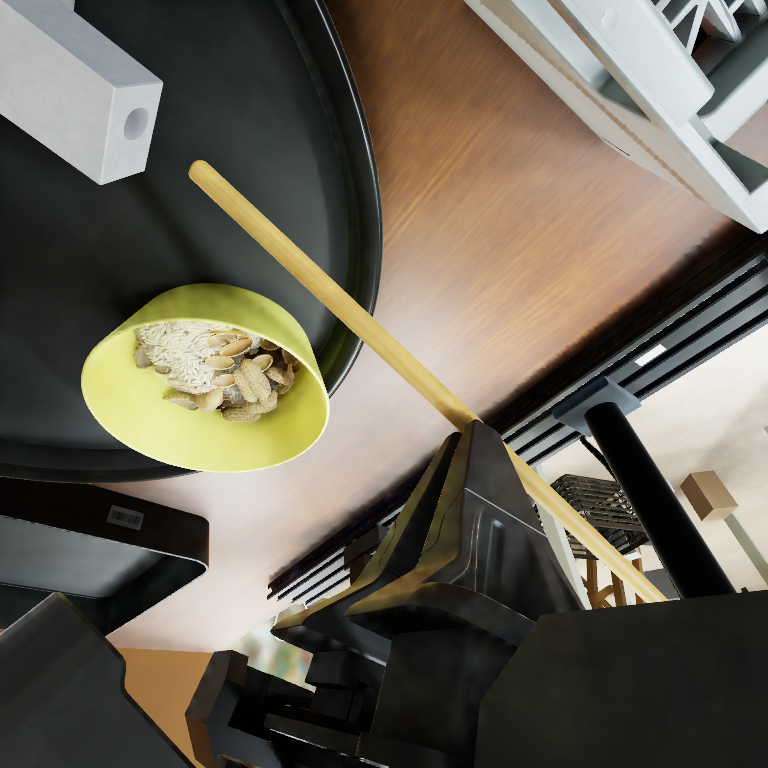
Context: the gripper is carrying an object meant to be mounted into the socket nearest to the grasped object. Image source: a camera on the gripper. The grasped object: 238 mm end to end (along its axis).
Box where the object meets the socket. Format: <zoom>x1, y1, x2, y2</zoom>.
<zoom>100, 40, 300, 240</zoom>
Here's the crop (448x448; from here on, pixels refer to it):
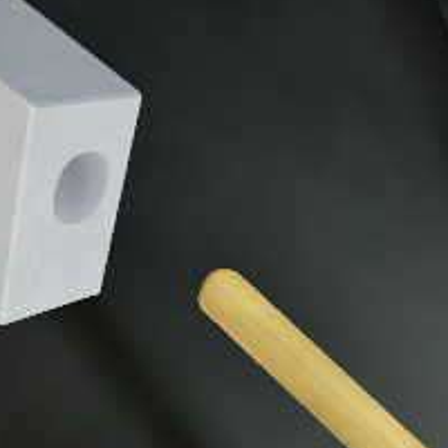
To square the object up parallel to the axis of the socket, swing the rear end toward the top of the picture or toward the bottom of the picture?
up
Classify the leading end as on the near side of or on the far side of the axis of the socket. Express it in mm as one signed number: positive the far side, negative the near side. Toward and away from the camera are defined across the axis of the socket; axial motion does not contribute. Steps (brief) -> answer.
Leading end at (213, 285), socket at (81, 188)
Gap along the axis ≈ 21.6 mm
Pushed straight in, it lands at (76, 181)
Its miss has a component of 7.9 px to the near side
Scale that way ≈ 4.54 px/mm
Offset = 7.9 / 4.54 = 1.7 mm
Answer: -1.7
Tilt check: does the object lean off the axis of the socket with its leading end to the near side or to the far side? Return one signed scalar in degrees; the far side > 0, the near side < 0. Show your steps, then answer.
If it were straight, the object would be seen about 67° from end-on
It's seen about 60° from end-on
Its rear end leans 67 - 60 = 7° to the near side, so its leading end points to the far side
Answer: 7
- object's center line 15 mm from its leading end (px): (293, 360)
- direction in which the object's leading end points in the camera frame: [-0.73, -0.68, -0.06]
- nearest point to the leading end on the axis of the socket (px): (216, 291)
